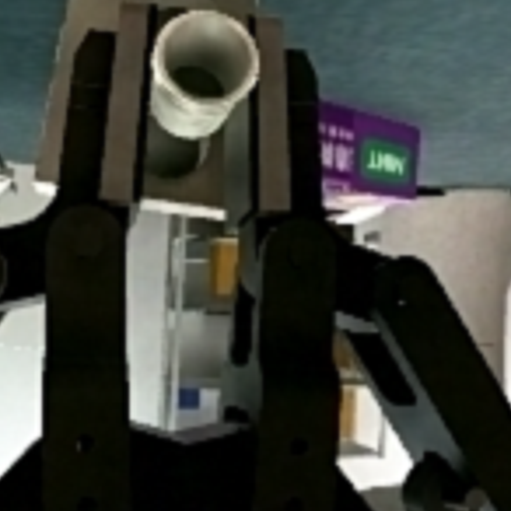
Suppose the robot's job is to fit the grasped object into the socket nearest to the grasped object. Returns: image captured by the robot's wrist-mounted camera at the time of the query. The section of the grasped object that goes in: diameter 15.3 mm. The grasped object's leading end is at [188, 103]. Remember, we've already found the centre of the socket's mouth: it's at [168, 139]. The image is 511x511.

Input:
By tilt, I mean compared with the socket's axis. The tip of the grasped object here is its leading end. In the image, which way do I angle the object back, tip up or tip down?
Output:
Tip up

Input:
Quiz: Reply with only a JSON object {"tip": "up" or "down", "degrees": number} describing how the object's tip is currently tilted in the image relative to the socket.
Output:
{"tip": "down", "degrees": 5}

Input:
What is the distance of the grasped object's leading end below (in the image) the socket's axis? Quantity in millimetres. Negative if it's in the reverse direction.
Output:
0.0
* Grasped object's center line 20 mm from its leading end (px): [205, 61]
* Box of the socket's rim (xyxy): [128, 100, 209, 179]
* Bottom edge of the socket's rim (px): [168, 179]
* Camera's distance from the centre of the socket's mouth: 16.6 cm

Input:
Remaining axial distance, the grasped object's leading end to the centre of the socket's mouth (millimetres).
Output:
Unclear from nearly end-on: about 25 to 42 mm. A look from the side would help.
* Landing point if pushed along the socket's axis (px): [169, 139]
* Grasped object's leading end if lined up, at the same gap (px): [188, 103]
